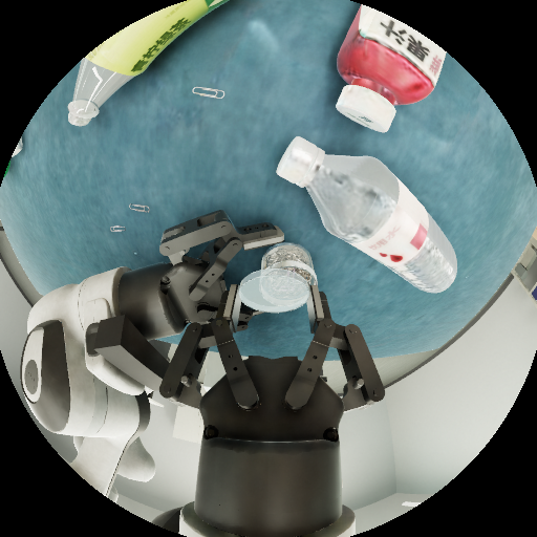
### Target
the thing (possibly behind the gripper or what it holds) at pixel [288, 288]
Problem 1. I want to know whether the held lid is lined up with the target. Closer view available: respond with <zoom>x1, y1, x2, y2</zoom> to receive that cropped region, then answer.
<zoom>200, 210, 340, 350</zoom>
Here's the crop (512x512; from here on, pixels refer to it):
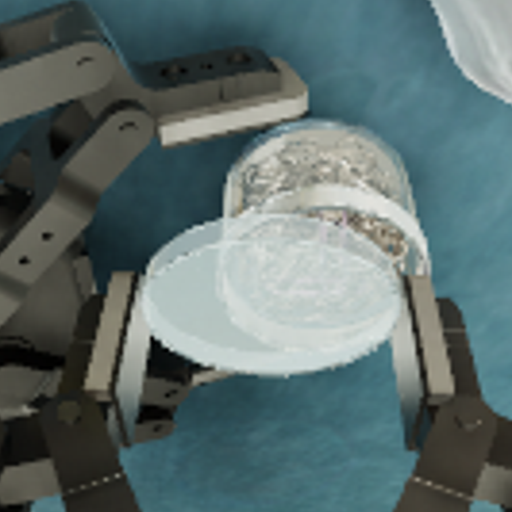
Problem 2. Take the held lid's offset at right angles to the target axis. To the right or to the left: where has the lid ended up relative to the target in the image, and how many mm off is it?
To the left, 13.4 mm
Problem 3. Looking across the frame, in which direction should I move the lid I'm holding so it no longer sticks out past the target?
To the right.
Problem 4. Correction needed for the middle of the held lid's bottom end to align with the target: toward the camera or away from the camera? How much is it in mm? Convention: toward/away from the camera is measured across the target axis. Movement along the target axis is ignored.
12.0 mm away
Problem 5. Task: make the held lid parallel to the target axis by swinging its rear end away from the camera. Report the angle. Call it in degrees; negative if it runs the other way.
-10
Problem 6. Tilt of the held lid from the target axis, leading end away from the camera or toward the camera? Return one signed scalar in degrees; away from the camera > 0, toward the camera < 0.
-10
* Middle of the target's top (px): (323, 287)
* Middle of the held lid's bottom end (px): (271, 293)
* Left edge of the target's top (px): (215, 291)
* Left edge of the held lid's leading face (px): (147, 295)
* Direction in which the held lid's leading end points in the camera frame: [0.03, -0.77, 0.64]
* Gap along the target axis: 12.6 mm
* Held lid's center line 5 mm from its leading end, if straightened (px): (271, 308)
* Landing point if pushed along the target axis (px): (271, 257)
